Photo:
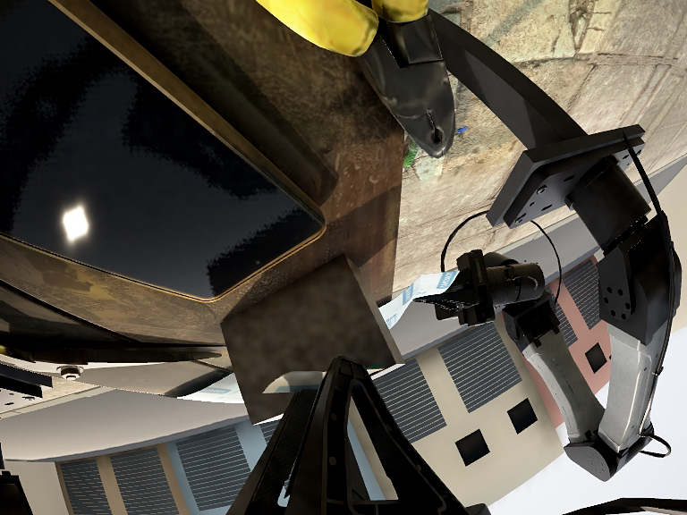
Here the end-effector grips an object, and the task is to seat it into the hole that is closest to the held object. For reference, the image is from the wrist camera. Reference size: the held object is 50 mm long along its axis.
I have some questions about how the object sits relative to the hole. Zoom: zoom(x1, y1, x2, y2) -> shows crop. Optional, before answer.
zoom(230, 260, 440, 470)
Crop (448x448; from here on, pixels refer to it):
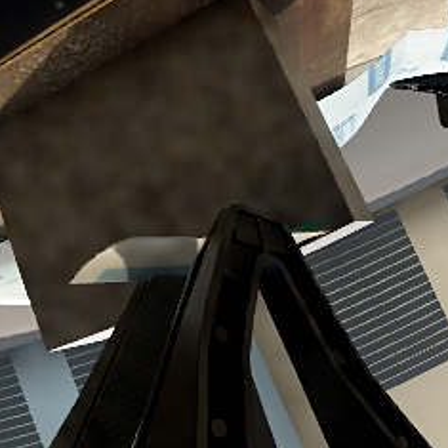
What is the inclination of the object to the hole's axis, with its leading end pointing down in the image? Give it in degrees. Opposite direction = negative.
-1
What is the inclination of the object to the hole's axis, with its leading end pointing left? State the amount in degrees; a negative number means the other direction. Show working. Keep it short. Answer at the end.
Leading end at (292, 248)
50 mm back along its center line: (98, 258)
If it were straight, that would be at (207, 258)
The difference has a component of 123.4 px left
At about 5.54 px/mm, that's 123.4 / 5.54 = 22.3 mm
Its rear end leans asin(22.3 / 50) = 26° that way, so its leading end points right
Answer: -26
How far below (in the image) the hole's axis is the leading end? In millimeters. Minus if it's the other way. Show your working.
Leading end at (292, 248), hole at (284, 238)
Gap along the axis ≈ 28.2 mm
Pushed straight in, it lands at (320, 245)
Its miss has a component of 7.0 px down in the image
Scale that way ≈ 3.77 px/mm
Offset = 7.0 / 3.77 = 1.9 mm
Answer: 1.9
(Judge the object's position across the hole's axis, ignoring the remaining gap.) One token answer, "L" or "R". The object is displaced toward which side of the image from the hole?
R
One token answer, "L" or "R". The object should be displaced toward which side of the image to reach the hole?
L
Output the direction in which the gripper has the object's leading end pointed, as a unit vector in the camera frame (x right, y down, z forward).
[0.71, 0.21, 0.67]
